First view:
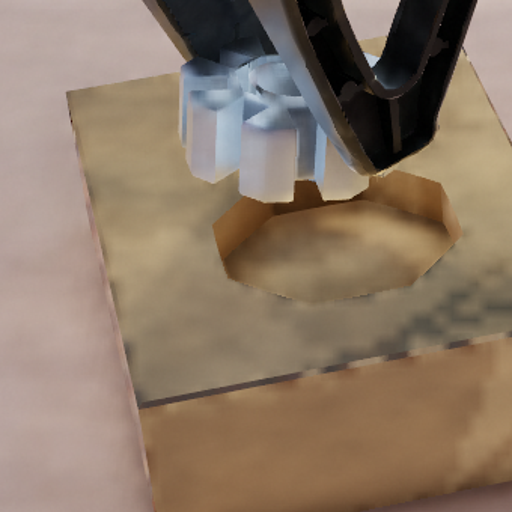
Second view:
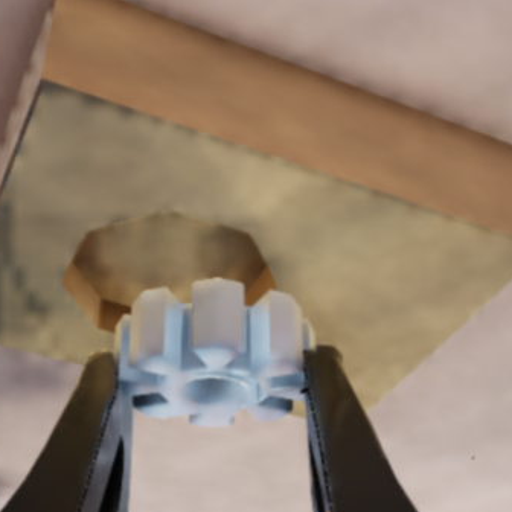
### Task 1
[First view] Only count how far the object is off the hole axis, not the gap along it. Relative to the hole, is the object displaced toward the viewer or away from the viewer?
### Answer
Away from the viewer
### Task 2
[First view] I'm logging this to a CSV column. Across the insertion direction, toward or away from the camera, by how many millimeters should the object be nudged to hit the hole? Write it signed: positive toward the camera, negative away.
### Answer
5.8
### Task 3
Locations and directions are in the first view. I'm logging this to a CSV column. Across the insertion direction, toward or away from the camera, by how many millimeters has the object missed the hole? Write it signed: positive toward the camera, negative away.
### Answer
-5.8
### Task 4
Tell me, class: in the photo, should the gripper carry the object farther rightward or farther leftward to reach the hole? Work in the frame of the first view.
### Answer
It should carry it farther rightward.
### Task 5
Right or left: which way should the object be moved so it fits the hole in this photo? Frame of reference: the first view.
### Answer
right
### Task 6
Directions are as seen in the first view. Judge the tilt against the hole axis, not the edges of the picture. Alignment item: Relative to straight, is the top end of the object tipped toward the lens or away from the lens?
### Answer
The top end is tipped 4° away from the lens.
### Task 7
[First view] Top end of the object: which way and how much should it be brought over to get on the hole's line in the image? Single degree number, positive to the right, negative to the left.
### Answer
-9°
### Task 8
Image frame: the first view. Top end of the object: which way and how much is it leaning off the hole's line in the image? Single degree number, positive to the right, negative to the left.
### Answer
9°
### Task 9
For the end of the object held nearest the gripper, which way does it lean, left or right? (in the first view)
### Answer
right
